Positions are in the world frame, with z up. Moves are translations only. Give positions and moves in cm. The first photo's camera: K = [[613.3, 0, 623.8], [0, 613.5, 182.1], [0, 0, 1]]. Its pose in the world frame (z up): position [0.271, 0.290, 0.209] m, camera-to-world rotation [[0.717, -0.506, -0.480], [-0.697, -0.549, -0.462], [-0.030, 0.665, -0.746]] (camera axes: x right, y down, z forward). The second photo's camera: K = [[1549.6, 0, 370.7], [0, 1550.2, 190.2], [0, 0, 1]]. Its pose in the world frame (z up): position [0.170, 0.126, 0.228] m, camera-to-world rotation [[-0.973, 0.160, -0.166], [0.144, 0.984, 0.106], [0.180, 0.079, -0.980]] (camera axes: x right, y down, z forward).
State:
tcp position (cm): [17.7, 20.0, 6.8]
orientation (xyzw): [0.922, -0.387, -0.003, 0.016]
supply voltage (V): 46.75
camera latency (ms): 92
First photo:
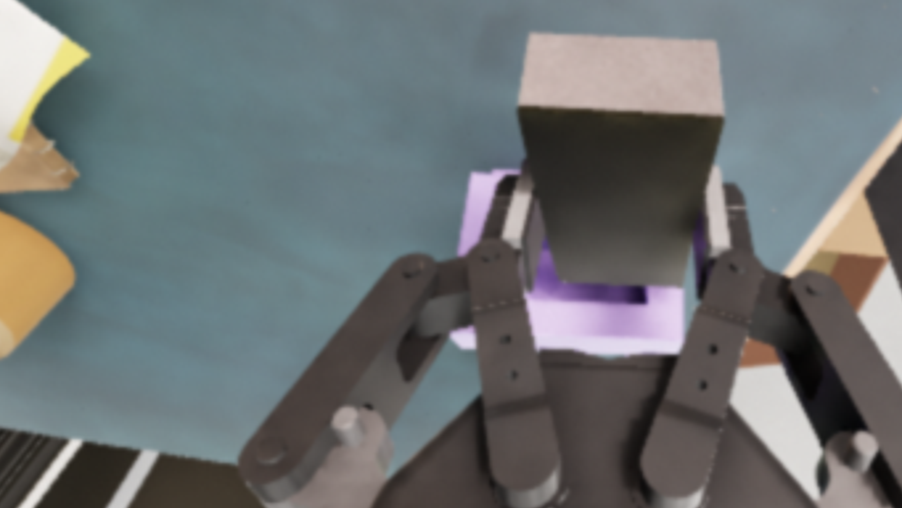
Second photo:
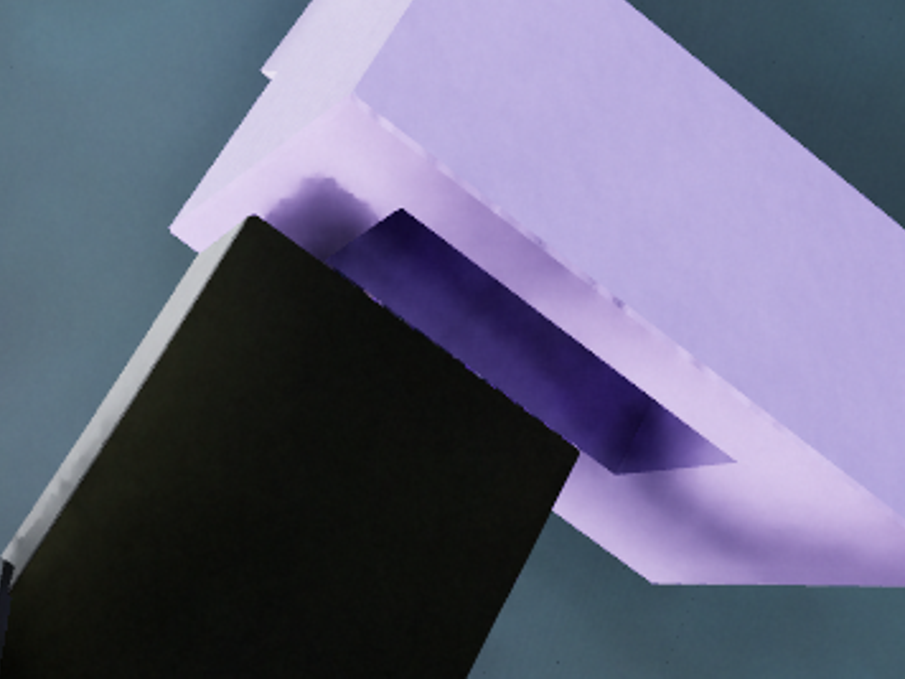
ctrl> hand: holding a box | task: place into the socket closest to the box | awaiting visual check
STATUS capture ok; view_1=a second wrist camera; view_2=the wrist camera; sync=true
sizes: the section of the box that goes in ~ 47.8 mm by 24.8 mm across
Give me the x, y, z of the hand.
[17.7, 20.0, 6.8]

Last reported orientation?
[0.922, -0.387, -0.003, 0.016]

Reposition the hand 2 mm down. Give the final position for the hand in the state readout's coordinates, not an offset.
[17.7, 20.0, 6.6]
